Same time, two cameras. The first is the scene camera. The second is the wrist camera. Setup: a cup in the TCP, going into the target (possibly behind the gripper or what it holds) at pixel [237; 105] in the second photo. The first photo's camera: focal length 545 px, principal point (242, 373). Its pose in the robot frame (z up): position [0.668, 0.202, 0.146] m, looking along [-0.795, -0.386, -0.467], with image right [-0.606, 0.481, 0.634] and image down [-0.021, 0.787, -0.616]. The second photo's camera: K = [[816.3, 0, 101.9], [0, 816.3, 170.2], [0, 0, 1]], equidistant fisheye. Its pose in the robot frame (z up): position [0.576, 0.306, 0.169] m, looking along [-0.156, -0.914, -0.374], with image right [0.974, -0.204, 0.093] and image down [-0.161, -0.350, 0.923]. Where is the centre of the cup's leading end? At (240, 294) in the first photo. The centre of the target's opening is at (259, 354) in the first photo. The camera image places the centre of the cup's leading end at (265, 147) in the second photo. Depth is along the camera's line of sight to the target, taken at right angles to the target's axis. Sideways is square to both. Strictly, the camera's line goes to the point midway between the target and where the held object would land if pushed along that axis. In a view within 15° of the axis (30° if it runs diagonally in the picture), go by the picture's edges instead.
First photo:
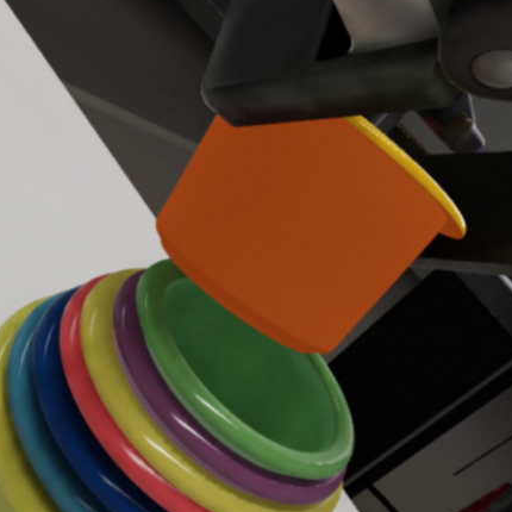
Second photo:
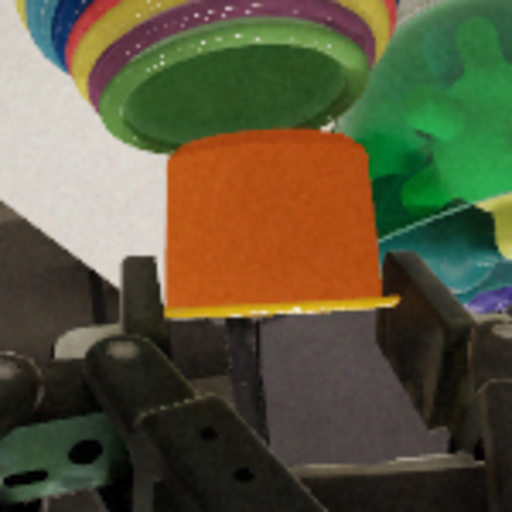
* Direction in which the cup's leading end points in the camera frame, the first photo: [-0.58, 0.76, 0.29]

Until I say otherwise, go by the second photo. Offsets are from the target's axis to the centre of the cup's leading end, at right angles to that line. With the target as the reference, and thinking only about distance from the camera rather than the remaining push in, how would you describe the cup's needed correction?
Closer to the camera

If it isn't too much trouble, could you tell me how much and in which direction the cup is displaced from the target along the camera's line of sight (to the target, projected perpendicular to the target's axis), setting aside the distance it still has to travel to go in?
10.4 mm away from the camera

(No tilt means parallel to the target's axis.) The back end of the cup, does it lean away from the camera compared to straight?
Yes

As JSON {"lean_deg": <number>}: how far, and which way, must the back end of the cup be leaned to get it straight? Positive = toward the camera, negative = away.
{"lean_deg": 12}
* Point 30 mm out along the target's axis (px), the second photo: (262, 249)
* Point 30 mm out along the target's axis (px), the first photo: (371, 245)

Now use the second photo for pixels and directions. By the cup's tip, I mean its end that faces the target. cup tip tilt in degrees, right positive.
7

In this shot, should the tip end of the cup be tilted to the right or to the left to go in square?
It should be tilted to the left.
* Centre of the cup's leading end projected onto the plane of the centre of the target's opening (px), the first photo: (221, 313)
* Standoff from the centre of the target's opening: 0.0058 m
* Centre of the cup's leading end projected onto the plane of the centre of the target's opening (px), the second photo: (261, 122)
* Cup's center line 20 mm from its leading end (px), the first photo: (302, 207)

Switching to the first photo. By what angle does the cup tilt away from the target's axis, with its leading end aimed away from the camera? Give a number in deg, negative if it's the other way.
-11

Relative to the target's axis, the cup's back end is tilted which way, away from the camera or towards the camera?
Away
